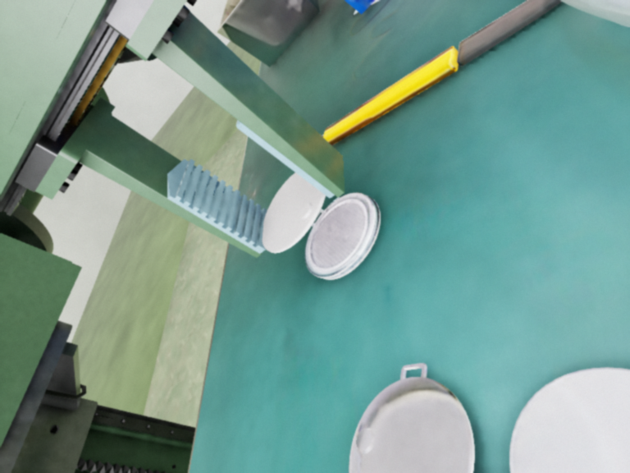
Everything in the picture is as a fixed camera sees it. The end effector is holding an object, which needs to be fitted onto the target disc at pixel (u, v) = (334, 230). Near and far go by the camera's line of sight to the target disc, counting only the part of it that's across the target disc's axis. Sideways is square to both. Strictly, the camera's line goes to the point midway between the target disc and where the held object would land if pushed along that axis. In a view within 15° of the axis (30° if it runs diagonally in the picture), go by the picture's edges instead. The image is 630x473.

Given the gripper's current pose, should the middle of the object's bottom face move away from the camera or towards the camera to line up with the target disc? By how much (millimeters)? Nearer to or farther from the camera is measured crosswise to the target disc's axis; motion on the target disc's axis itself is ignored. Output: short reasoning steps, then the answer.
Leading end at [295, 204], target disc at [334, 230]
Gap along the axis ≈ 21.7 mm
Pushed straight on, it lands at [330, 227]
Its miss has a component of 5.0 px away from the camera
Scale that way ≈ 1.22 px/mm
Offset = 5.0 / 1.22 = 4.1 mm
Answer: towards, 4.1 mm
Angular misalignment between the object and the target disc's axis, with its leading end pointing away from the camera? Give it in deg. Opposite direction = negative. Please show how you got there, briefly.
Leading end at [295, 204]
10 mm back along its center line: [277, 192]
If it were straight, that would be at [277, 192]
The difference has a component of 0.2 px away from the camera
At about 1.0 px/mm, that's 0.2 / 1.0 = 0.2 mm
Its tail end leans asin(0.2 / 10) = 1° that way, so its leading end points towards the camera
Answer: -1
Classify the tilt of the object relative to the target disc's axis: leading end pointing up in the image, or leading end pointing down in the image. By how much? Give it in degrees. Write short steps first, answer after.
Leading end at [295, 204]
10 mm back along its center line: [277, 192]
If it were straight, that would be at [277, 192]
The difference has a component of 0.4 px down in the image
At about 2.4 px/mm, that's 0.4 / 2.4 = 0.2 mm
Its tail end leans asin(0.2 / 10) = 1° that way, so its leading end points up in the image
Answer: up, 1°
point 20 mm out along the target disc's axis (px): [301, 209]
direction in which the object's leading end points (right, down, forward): [0.74, 0.44, 0.51]
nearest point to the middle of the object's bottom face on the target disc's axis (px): [298, 207]
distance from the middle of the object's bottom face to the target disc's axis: 4.1 mm
